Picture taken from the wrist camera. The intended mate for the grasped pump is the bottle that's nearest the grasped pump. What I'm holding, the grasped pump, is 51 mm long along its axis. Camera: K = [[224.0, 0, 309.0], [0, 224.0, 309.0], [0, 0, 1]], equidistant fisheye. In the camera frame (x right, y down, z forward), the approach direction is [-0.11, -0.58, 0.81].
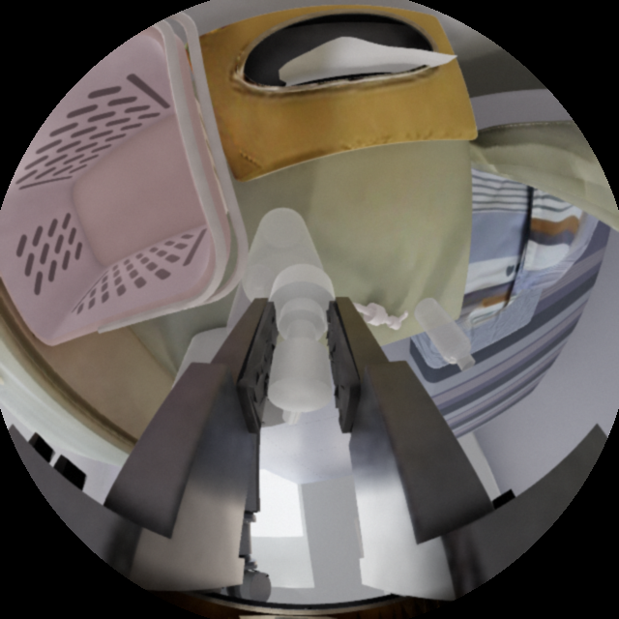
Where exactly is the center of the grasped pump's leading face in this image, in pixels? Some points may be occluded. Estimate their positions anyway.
[302, 291]

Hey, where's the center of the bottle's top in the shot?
[283, 293]

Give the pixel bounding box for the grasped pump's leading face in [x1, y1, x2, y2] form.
[272, 263, 332, 315]

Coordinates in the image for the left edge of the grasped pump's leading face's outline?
[273, 292]

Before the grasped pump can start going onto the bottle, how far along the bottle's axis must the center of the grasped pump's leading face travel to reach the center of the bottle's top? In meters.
0.0162 m

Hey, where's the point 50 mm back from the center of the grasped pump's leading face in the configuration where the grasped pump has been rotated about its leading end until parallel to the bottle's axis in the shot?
[321, 396]

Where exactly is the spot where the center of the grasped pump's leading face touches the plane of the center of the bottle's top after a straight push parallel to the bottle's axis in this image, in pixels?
[299, 273]

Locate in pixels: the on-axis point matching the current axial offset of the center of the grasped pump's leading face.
[284, 312]

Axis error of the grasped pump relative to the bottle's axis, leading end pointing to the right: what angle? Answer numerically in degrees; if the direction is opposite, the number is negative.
7

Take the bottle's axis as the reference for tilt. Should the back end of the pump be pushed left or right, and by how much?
Right, 7°

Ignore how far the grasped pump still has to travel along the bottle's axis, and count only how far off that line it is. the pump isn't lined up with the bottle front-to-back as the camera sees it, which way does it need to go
back, away from the camera

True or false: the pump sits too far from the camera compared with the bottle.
False

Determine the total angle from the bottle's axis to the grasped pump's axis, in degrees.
7 deg
